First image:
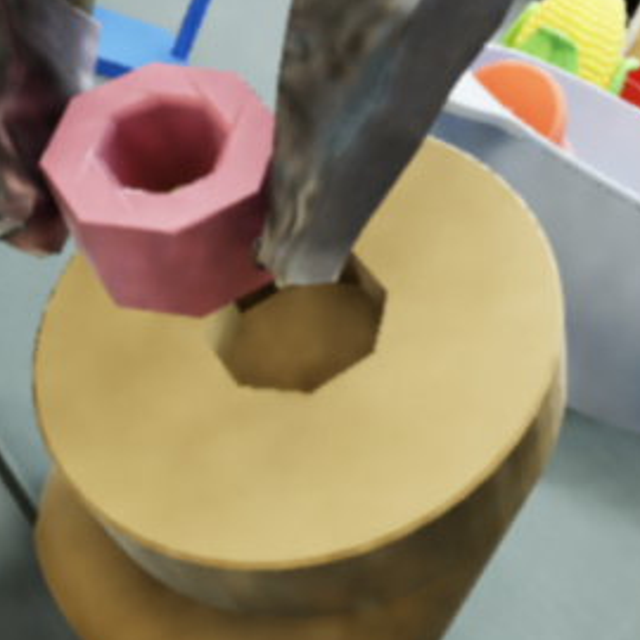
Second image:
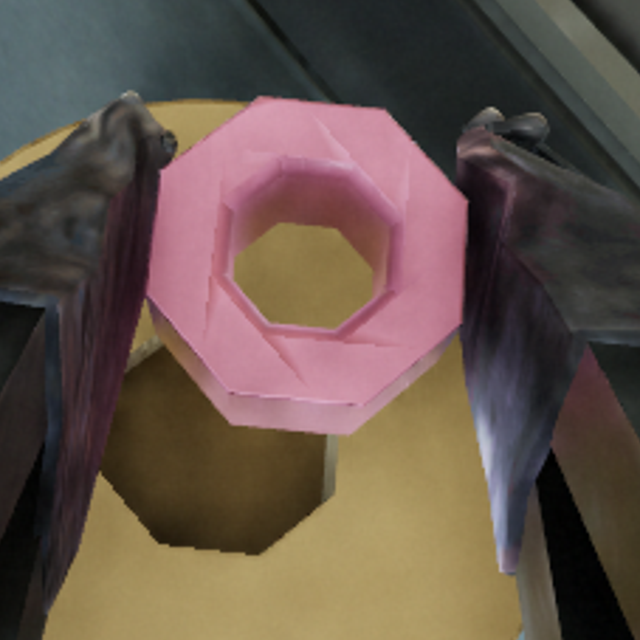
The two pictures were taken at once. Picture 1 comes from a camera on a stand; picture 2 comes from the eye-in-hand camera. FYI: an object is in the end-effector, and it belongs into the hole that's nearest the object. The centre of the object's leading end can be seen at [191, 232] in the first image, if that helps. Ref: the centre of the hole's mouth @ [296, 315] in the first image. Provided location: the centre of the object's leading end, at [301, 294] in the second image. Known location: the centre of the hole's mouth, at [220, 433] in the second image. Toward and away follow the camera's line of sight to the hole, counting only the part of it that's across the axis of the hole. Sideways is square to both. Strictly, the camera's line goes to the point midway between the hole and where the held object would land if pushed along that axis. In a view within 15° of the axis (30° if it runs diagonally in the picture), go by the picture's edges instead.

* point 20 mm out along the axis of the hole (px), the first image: [253, 209]
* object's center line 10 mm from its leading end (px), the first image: [169, 164]
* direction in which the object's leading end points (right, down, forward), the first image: [-0.03, 0.55, 0.83]
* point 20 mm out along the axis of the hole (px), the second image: [240, 393]
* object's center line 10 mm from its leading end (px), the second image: [307, 258]
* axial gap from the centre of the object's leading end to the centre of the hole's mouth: 24.5 mm
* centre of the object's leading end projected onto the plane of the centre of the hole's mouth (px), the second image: [265, 362]
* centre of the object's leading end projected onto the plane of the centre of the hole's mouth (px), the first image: [254, 361]
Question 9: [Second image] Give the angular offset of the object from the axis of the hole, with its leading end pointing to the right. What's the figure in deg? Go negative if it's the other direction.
5
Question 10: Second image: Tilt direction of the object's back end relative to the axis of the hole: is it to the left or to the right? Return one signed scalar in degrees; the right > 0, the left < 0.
-5
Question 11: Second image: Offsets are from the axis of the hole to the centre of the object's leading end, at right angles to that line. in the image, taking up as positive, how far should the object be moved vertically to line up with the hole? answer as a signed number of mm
-6.7 mm
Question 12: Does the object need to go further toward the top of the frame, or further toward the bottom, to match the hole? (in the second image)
Further toward the bottom
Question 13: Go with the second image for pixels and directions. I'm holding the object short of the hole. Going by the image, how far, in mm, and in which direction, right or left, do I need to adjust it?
3.7 mm, left
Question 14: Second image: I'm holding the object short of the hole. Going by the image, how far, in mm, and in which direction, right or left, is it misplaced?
3.7 mm, right
